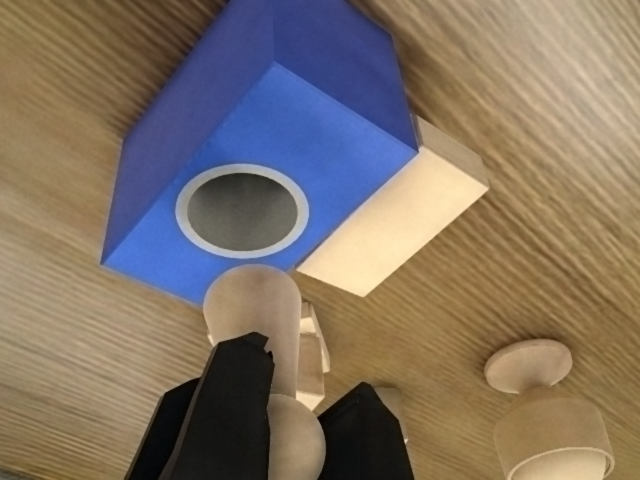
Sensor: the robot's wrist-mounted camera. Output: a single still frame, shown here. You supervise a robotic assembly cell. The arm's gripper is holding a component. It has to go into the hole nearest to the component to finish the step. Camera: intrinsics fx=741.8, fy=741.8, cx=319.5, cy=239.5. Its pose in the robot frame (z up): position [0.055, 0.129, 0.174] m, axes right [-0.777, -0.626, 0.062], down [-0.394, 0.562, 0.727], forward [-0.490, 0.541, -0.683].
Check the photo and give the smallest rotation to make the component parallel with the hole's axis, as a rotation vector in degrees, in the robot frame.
[-18, -7, 0]

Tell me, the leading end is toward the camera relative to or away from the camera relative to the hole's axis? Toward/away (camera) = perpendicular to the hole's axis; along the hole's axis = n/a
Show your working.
Leading end at [252, 304], hole at [242, 214]
Gap along the axis ≈ 26.3 mm
Pushed straight in, it lands at [252, 229]
Its miss has a component of 15.2 px away from the camera
Scale that way ≈ 2.6 px/mm
Offset = 15.2 / 2.6 = 5.8 mm
=> Away

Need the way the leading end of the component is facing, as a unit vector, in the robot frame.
[-0.12, 0.30, -0.95]

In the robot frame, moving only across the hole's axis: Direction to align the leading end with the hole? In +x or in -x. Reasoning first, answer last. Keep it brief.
Move right ≈ -2.7 mm, along [-0.82, -0.57, 0.00]
Move away from the camera ≈ -5.8 mm, along [-0.57, 0.82, 0.00]
x: -2.7 × -0.82 + -5.8 × -0.57 = 5.5 mm
=> +x

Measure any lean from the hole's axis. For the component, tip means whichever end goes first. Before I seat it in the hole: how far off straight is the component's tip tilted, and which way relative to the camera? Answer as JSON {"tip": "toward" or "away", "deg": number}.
{"tip": "away", "deg": 18}

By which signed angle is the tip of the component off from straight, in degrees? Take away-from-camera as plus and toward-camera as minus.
+18°

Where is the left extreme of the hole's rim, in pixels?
[187, 213]

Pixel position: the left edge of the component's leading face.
[203, 307]

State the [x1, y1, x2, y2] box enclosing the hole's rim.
[186, 172, 297, 251]

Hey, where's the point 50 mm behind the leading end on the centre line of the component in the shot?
[272, 448]

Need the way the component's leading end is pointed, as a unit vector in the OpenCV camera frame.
[-0.15, -0.47, 0.87]
